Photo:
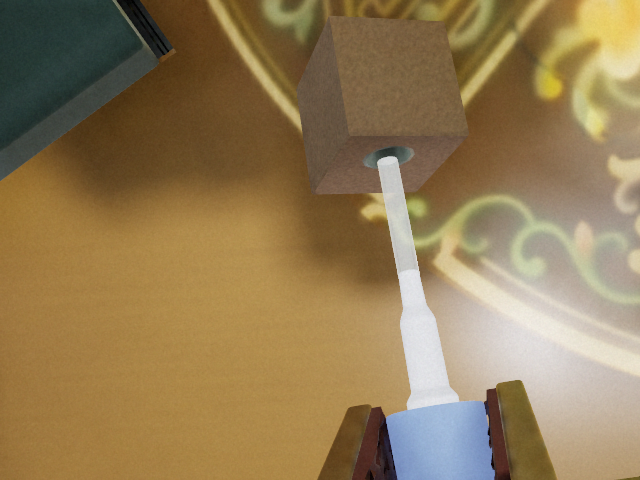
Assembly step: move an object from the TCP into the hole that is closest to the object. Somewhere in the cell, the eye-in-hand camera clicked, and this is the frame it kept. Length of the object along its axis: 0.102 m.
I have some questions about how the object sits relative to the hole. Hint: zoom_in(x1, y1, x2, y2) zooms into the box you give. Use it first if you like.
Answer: zoom_in(270, 100, 440, 270)
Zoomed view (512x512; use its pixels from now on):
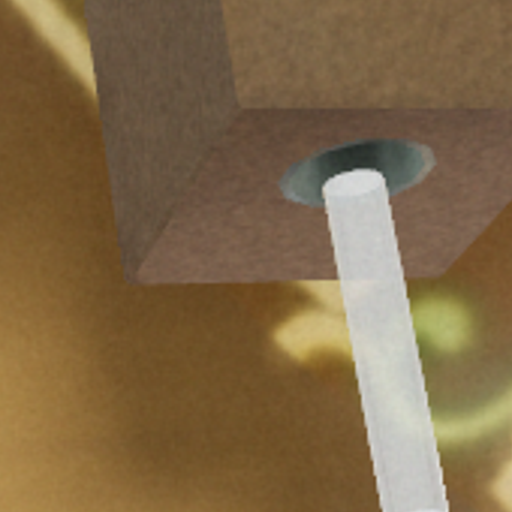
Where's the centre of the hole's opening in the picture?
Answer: (357, 173)
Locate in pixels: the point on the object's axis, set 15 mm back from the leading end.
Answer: (387, 365)
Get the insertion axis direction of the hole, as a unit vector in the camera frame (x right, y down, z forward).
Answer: [-0.14, -0.94, 0.32]
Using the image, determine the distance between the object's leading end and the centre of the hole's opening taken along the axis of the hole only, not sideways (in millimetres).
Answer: 2.9
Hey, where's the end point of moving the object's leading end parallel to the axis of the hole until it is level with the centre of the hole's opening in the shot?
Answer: (347, 150)
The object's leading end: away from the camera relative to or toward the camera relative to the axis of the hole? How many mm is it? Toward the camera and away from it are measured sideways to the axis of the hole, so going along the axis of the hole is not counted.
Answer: 4.7 mm toward
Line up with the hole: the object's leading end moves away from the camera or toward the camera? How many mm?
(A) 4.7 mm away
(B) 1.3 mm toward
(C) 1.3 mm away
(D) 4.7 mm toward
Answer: A
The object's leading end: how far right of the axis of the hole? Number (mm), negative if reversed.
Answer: -0.4
